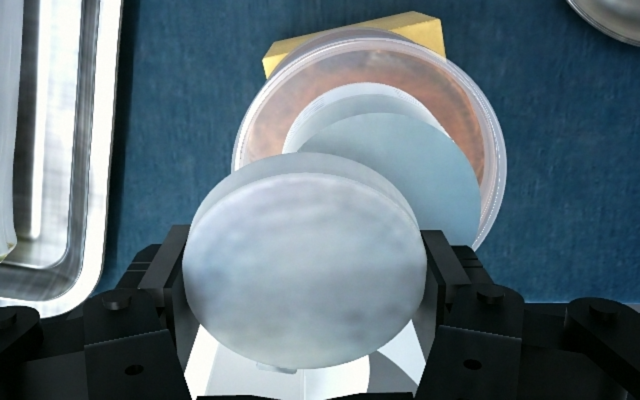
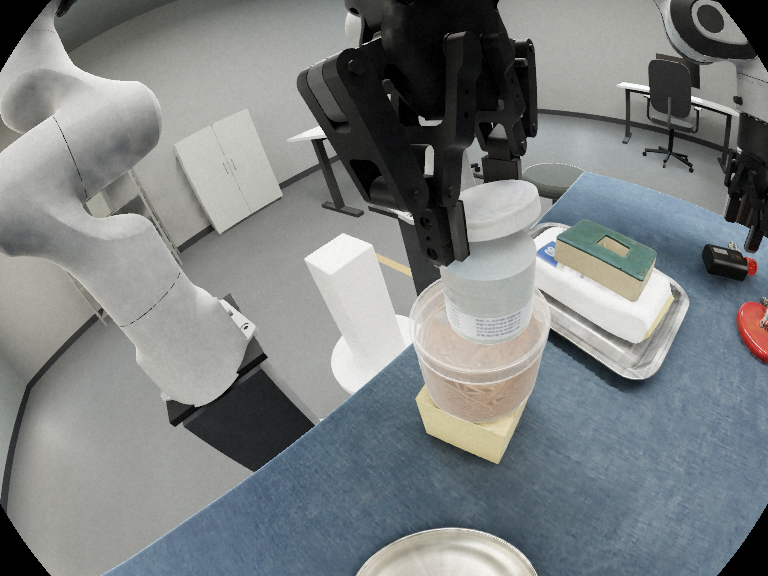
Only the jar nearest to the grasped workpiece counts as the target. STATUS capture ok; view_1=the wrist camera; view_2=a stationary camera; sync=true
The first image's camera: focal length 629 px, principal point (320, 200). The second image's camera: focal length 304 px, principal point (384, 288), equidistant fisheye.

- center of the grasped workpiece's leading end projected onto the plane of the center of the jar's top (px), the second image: (492, 228)

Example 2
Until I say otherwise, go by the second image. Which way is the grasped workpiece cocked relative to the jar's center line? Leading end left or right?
right

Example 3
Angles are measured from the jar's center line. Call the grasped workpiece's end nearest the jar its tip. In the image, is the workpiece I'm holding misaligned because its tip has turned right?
Yes

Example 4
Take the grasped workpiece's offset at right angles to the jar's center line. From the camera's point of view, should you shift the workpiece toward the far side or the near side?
The near side
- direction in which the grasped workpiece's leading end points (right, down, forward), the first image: [-0.03, -0.52, 0.85]
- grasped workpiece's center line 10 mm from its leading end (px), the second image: (486, 198)
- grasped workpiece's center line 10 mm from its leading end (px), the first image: (305, 282)
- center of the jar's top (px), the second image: (486, 247)
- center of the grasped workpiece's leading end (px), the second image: (491, 216)
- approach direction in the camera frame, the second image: [0.25, 0.75, 0.62]
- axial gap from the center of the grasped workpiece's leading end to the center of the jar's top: 7.0 mm

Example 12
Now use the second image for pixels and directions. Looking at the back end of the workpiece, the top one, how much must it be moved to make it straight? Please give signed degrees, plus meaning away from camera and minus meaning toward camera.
-6°

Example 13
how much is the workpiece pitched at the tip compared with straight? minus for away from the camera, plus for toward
+6°
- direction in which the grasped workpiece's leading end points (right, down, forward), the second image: [0.39, 0.79, 0.47]
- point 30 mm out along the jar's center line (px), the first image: (392, 272)
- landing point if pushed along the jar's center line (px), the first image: (305, 242)
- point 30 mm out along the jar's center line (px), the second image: (481, 189)
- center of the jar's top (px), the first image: (377, 215)
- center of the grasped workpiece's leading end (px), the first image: (305, 254)

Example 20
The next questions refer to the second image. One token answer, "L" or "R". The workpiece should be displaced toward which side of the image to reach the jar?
L

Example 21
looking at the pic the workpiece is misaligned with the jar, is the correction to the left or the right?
to the left

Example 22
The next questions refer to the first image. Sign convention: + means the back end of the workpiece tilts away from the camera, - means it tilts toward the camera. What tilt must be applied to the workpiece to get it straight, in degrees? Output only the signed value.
-12

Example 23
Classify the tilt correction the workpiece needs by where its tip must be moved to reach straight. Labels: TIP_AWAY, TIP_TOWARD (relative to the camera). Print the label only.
TIP_AWAY

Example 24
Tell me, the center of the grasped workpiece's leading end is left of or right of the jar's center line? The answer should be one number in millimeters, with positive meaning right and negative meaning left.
-17.3

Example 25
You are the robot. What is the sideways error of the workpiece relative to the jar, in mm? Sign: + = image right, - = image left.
-17.3 mm
